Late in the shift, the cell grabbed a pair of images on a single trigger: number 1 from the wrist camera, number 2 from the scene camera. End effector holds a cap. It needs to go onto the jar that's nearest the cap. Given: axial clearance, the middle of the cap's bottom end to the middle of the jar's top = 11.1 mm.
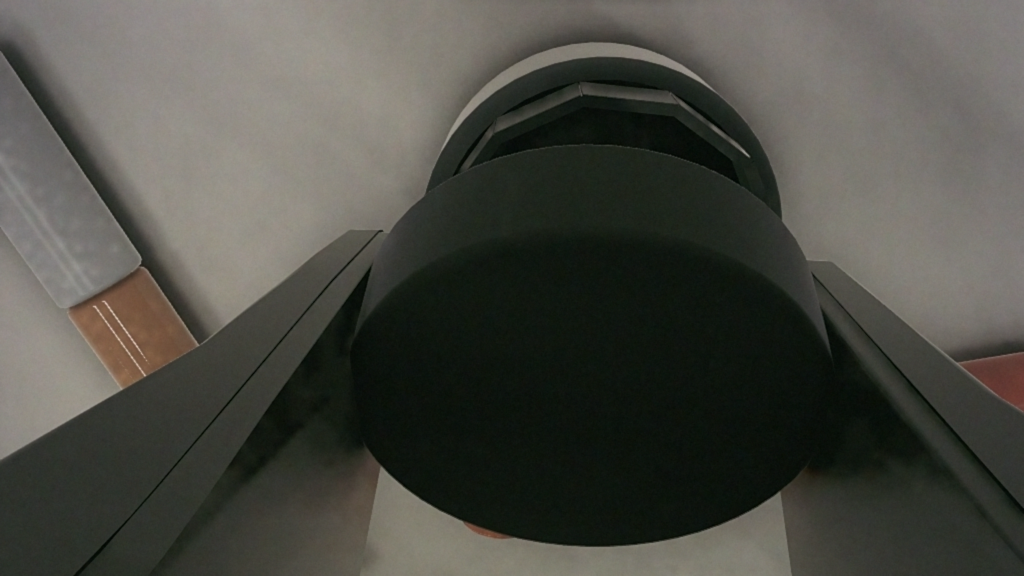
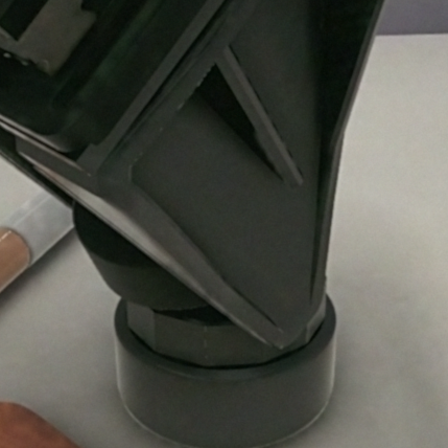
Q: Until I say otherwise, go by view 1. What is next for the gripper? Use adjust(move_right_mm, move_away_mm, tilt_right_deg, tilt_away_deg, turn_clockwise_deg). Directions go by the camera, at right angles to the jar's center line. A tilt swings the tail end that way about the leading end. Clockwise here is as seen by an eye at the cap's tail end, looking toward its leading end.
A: adjust(3.1, -1.7, 6, -22, 0)
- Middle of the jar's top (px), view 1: (606, 271)
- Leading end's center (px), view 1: (586, 324)
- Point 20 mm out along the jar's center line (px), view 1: (620, 339)
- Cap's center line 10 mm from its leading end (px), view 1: (585, 396)
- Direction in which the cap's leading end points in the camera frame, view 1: [0.07, -0.69, 0.72]
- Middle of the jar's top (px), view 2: (224, 268)
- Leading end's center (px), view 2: (206, 219)
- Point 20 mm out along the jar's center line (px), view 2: (224, 181)
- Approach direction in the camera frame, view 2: [0.01, 0.88, 0.48]
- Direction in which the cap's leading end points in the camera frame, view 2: [0.33, 0.71, 0.63]
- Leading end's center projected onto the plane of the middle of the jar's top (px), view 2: (207, 267)
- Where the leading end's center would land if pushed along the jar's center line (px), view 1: (581, 288)
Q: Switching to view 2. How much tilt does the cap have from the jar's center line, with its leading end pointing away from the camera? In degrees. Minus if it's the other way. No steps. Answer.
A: 13
